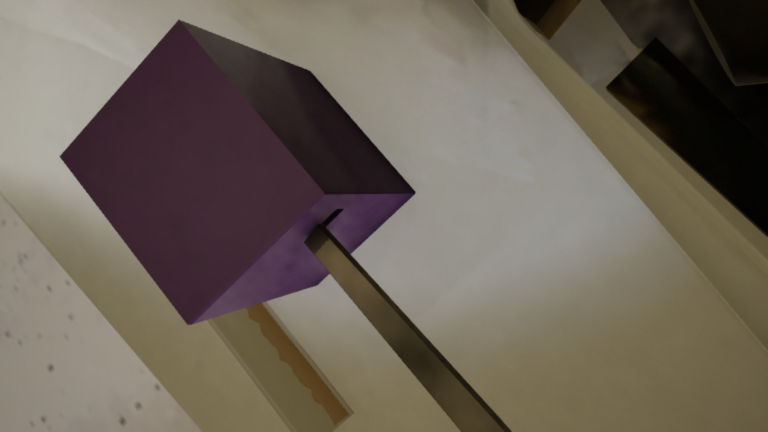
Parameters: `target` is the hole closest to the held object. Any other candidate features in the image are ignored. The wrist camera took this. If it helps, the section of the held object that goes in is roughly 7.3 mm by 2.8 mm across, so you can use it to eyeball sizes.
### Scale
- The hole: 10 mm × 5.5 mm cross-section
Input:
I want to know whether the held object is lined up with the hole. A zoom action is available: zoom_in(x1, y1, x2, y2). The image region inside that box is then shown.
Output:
zoom_in(250, 180, 390, 320)
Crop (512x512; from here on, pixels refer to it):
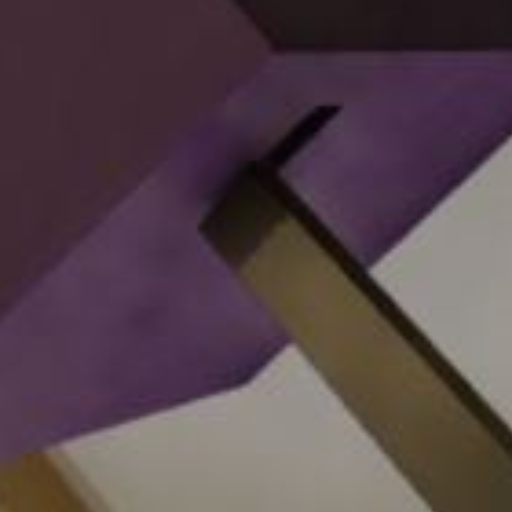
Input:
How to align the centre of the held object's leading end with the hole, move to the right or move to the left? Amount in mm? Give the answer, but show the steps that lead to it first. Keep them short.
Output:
Leading end at [231, 194], hole at [280, 155]
Gap along the axis ≈ 0.8 mm
Pushed straight in, it lands at [224, 185]
Its miss has a component of 62.2 px to the left
Scale that way ≈ 15.09 px/mm
Offset = 62.2 / 15.09 = 4.1 mm
So: right, 4.1 mm
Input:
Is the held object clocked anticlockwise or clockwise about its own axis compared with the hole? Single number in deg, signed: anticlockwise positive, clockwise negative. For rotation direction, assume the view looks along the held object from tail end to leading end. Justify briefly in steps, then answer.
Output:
Across its leading end, its midline runs from [205, 227] to [257, 160]
Matched to the hole, that would run from [202, 227] to [260, 161]
So it's rolled about 7° anticlockwise
So: 7
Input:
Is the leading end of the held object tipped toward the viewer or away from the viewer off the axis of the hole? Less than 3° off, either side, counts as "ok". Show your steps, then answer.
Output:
If it were straight, the held object would be seen about 77° from end-on
It's seen about 67° from end-on
Its tail end leans 77 - 67 = 10° toward the viewer, so its leading end points away from the viewer
So: away
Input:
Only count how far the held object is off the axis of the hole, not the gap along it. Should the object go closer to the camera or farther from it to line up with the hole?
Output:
Farther
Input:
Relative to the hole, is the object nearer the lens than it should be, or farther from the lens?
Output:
Nearer
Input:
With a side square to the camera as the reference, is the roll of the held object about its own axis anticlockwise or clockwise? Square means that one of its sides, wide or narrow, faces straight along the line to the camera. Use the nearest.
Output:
anticlockwise
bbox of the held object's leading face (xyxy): [193, 160, 269, 227]
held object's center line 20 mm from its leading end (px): [422, 414]
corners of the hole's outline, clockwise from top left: [212, 206], [316, 106], [346, 104], [245, 201]
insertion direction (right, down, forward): [-0.64, -0.75, 0.18]
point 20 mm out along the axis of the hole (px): [469, 382]
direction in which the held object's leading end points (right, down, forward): [-0.64, -0.69, 0.35]
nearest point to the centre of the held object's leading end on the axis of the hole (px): [287, 163]
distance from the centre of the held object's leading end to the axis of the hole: 5.5 mm
